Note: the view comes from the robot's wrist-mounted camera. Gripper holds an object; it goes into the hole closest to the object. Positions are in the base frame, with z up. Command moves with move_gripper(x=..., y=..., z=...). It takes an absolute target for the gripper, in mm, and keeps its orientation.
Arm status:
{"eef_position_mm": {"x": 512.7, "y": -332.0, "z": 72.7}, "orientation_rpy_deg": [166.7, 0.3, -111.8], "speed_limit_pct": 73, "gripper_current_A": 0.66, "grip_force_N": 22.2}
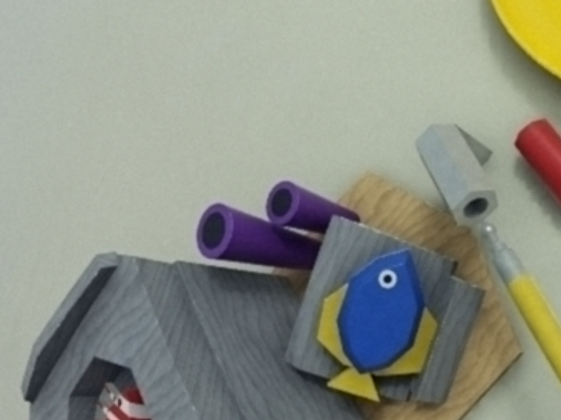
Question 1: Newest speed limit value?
73%
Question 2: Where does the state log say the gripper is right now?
{"x": 512.7, "y": -332.0, "z": 72.7}
